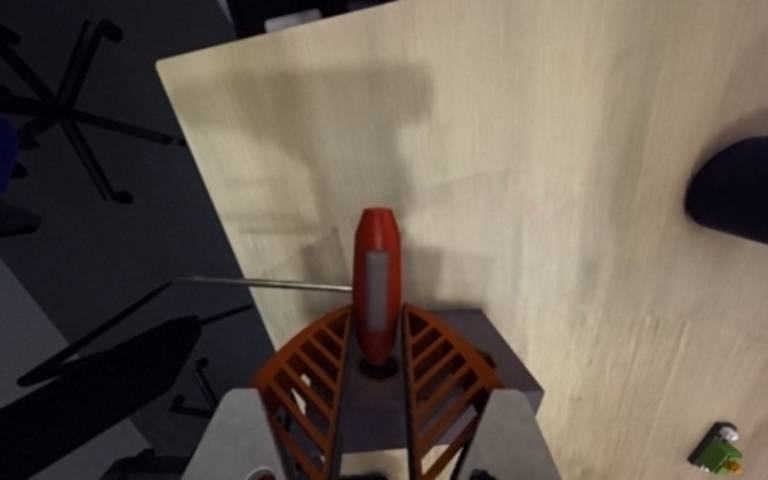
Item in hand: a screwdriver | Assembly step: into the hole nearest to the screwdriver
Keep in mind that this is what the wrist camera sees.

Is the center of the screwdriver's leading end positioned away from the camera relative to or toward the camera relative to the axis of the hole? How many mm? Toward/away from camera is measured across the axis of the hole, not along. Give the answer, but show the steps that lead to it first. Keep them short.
Leading end at (376, 359), hole at (378, 365)
Gap along the axis ≈ 14.0 mm
Pushed straight in, it lands at (375, 378)
Its miss has a component of 12.8 px toward the camera
Scale that way ≈ 1.47 px/mm
Offset = 12.8 / 1.47 = 8.7 mm
Answer: 8.7 mm toward

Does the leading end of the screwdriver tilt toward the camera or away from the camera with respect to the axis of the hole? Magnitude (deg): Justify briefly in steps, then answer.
Leading end at (376, 359)
50 mm back along its center line: (377, 278)
If it were straight, that would be at (378, 279)
The difference has a component of 0.9 px away from the camera
At about 1.03 px/mm, that's 0.9 / 1.03 = 0.9 mm
Its back end leans asin(0.9 / 50) = 1° that way, so its leading end points toward the camera
Answer: 1 degree toward

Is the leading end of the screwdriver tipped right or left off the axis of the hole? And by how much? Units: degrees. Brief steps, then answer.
Leading end at (376, 359)
50 mm back along its center line: (377, 278)
If it were straight, that would be at (378, 279)
The difference has a component of 1.6 px left
At about 2.08 px/mm, that's 1.6 / 2.08 = 0.8 mm
Its back end leans asin(0.8 / 50) = 1° that way, so its leading end points right
Answer: 1 degree right
